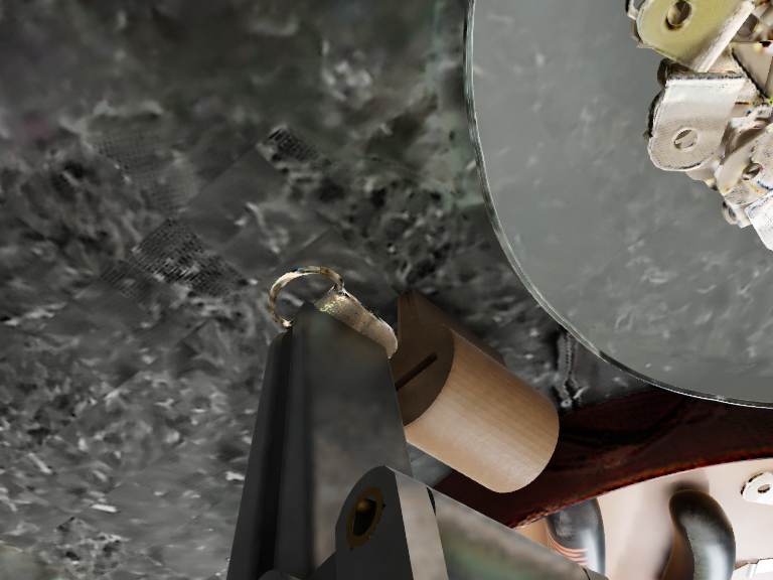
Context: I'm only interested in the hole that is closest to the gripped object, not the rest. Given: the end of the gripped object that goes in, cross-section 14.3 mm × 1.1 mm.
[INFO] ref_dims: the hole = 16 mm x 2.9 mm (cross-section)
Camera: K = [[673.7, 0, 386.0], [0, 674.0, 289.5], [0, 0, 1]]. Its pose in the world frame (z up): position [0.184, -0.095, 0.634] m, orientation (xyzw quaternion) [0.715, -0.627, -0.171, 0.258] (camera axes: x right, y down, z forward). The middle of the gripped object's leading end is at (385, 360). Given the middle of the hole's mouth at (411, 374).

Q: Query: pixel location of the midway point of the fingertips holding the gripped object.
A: (329, 354)

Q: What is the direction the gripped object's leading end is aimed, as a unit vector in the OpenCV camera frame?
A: [0.70, 0.59, 0.41]

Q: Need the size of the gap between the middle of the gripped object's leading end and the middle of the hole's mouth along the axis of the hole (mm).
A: 8 mm

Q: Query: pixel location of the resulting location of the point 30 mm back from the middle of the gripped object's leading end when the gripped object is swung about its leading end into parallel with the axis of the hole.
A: (273, 289)

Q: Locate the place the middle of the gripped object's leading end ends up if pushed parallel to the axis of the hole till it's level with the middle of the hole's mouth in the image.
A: (410, 376)

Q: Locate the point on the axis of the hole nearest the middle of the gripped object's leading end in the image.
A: (385, 357)

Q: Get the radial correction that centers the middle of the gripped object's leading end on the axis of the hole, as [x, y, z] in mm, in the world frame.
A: [0.3, -0.2, -0.5]

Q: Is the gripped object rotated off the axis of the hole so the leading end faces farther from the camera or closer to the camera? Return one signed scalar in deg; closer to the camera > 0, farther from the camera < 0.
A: 1

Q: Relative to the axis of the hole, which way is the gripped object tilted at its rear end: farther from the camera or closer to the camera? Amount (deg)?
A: farther, 1°

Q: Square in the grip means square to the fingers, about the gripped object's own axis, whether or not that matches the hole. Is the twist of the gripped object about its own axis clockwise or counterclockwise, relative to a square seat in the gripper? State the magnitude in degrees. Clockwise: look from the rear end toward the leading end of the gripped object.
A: clockwise, 7°

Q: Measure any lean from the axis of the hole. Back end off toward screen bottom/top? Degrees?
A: Toward screen top, 5°

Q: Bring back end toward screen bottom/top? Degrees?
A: Toward screen bottom, 5°

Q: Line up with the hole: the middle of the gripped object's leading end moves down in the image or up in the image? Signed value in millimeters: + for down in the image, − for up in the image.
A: -1

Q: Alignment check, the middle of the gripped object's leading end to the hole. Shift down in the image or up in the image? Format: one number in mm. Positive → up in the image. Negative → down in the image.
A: 1

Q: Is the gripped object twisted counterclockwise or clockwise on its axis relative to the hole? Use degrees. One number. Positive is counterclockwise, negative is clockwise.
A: -1

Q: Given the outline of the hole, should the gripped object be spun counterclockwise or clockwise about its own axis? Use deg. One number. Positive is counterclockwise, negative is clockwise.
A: 1
